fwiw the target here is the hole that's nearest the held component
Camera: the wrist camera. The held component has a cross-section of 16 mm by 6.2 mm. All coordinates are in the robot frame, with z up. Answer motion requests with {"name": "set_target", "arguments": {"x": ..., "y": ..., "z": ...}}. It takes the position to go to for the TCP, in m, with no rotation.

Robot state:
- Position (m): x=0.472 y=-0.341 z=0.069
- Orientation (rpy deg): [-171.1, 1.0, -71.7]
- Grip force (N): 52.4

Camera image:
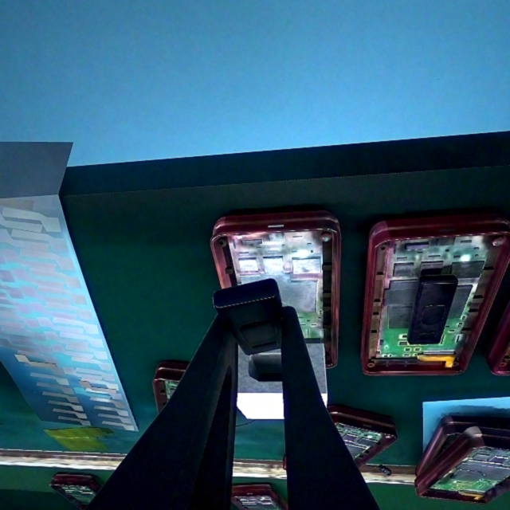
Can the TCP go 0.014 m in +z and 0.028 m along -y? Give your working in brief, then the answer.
Now at x=0.472 y=-0.341 z=0.069
Move by x=0.000 y=-0.028 z=0.014
x: 0.472 + 0.000 = 0.472
y: -0.341 - 0.028 = -0.369
z: 0.069 + 0.014 = 0.083
Answer: {"name": "set_target", "arguments": {"x": 0.472, "y": -0.369, "z": 0.083}}
